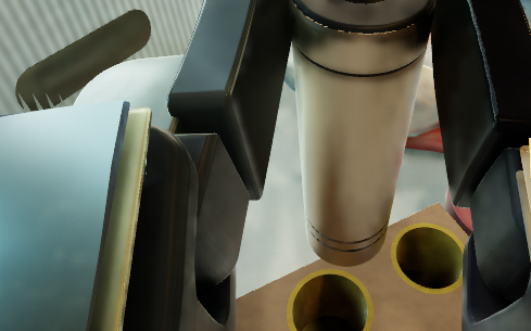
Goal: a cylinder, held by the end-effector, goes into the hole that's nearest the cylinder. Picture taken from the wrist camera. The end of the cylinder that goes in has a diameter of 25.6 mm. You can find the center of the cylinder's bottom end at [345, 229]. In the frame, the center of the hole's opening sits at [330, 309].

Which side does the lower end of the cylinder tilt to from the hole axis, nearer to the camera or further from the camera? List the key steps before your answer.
If it were straight, the cylinder would be seen about 34° from end-on
It's seen about 27° from end-on
Its top leans 34 - 27 = 7° nearer to the camera, so its lower end points further from the camera
Answer: further

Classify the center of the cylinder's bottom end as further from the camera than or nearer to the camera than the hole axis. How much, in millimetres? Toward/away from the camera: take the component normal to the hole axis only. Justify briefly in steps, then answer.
Lower end at [345, 229], hole at [330, 309]
Gap along the axis ≈ 32.1 mm
Pushed straight in, it lands at [342, 278]
Its miss has a component of 31.0 px further from the camera
Scale that way ≈ 2.7 px/mm
Offset = 31.0 / 2.7 = 11.5 mm
Answer: 11.5 mm further

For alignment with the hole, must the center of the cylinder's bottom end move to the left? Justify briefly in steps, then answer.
Lower end at [345, 229], hole at [330, 309]
Gap along the axis ≈ 32.1 mm
Pushed straight in, it lands at [342, 278]
Its miss has a component of 10.7 px to the right
Scale that way ≈ 2.77 px/mm
Offset = 10.7 / 2.77 = 3.9 mm
Answer: yes

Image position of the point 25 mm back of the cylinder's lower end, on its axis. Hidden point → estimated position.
[348, 186]

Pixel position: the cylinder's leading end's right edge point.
[385, 231]

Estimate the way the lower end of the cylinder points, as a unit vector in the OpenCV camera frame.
[-0.03, 0.67, 0.74]
